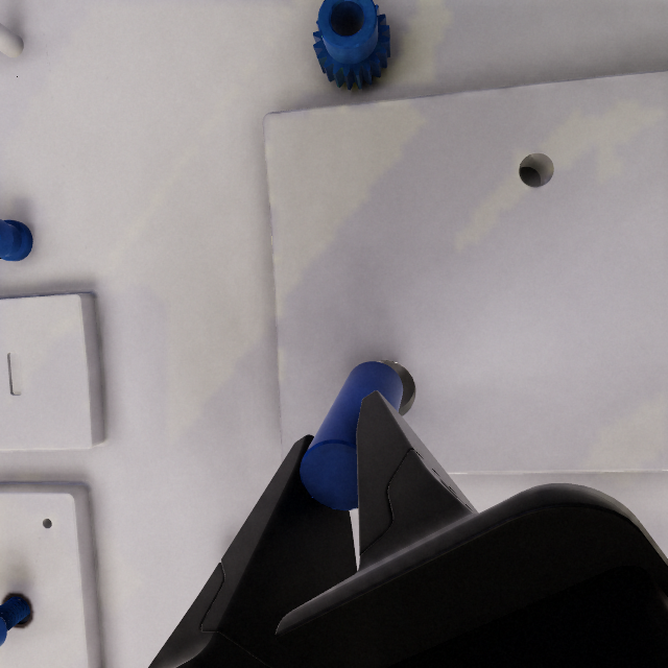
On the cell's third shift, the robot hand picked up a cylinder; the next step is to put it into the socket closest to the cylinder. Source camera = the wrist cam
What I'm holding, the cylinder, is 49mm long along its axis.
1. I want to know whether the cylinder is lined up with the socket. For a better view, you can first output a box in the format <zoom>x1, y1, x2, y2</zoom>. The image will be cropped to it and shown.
<zoom>280, 280, 500, 500</zoom>
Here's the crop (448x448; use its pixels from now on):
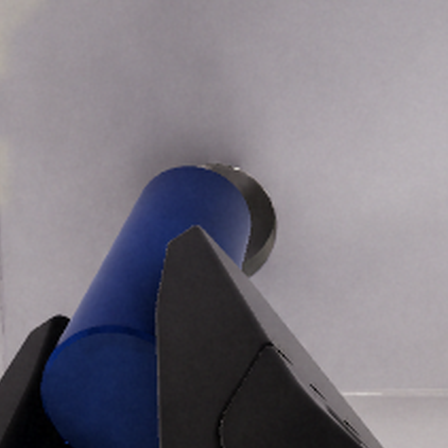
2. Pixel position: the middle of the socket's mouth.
[213, 226]
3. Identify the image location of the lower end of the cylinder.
[193, 218]
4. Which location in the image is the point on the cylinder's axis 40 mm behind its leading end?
[138, 355]
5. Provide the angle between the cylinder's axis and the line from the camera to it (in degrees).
22.5 deg
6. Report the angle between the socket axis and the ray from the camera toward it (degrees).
9.8 deg
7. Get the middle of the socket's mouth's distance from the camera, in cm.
15.2 cm
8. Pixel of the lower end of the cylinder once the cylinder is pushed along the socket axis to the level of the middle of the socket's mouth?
[194, 215]
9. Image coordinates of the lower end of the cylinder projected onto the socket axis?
[213, 229]
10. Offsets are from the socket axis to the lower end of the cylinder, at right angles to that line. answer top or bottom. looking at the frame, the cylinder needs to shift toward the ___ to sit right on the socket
bottom
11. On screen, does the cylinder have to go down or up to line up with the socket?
Down
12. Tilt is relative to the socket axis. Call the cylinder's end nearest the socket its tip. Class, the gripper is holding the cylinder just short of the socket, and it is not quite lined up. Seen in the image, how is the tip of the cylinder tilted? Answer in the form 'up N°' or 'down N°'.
up 11.9°
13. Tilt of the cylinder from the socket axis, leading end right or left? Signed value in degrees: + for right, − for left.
4.5
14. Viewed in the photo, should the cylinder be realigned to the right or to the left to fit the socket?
Right
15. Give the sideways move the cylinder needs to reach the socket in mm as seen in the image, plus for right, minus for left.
+2.7 mm
